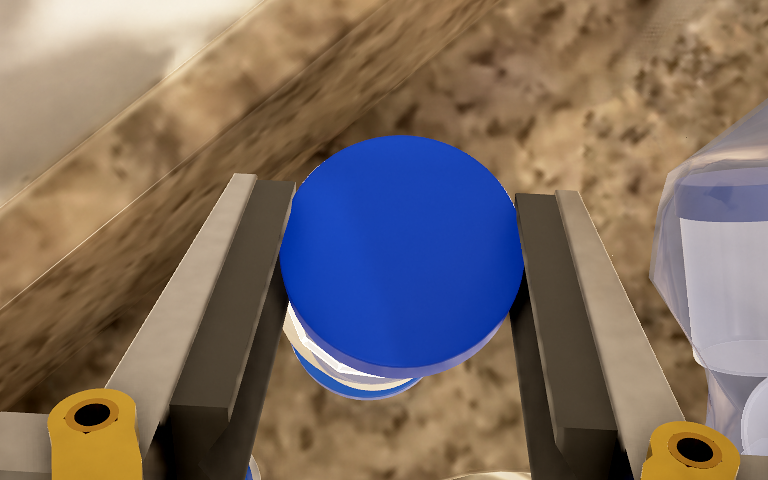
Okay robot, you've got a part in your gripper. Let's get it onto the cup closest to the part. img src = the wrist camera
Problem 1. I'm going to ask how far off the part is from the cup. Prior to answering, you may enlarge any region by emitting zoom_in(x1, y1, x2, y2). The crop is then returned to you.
zoom_in(160, 70, 570, 480)
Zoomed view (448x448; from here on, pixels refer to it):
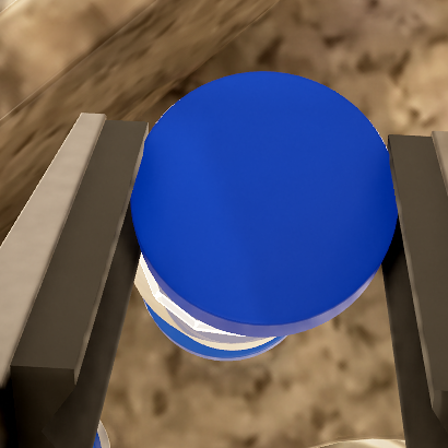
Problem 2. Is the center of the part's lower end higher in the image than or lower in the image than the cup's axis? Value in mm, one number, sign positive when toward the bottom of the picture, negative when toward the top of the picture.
0.1
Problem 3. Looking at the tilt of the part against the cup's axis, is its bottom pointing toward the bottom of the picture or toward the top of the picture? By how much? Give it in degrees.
Down, 6 degrees
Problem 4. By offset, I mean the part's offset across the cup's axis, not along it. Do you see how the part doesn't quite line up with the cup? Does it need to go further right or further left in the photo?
It needs to go further left.
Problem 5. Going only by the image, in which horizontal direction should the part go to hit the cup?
Leftward
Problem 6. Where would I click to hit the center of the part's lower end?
(263, 210)
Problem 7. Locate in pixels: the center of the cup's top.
(232, 236)
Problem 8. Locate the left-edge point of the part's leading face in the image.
(134, 209)
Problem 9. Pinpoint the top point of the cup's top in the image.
(232, 142)
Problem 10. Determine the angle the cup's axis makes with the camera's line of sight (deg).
10 degrees
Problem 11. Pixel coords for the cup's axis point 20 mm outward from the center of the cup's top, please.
(232, 216)
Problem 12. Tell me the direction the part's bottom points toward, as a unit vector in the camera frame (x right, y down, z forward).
[-0.01, 0.32, 0.95]
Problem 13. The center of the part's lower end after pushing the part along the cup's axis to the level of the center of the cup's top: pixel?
(259, 236)
